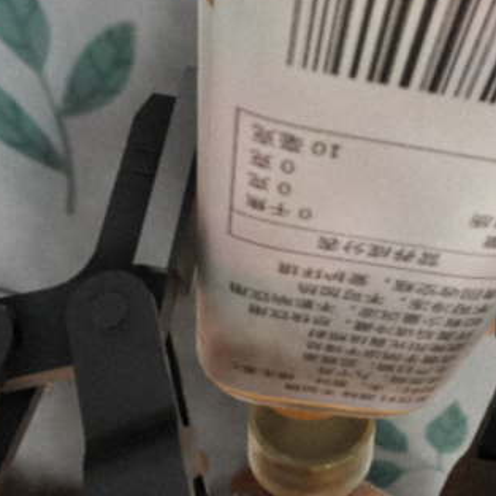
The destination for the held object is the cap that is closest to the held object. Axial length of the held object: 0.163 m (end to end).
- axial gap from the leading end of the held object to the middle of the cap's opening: 21.7 mm
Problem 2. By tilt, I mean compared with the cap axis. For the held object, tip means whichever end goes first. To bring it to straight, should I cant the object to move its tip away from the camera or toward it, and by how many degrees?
Tip toward the camera, 24°
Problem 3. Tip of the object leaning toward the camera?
No
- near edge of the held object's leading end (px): (301, 420)
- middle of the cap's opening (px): (312, 411)
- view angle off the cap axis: 44°
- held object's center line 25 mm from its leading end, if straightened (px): (310, 291)
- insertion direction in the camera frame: [-0.06, 0.92, 0.40]
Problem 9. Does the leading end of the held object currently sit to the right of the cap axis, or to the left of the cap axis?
left
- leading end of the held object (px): (307, 360)
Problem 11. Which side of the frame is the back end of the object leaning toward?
Right
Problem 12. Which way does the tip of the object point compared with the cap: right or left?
Left
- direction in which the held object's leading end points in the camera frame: [-0.18, 0.67, 0.72]
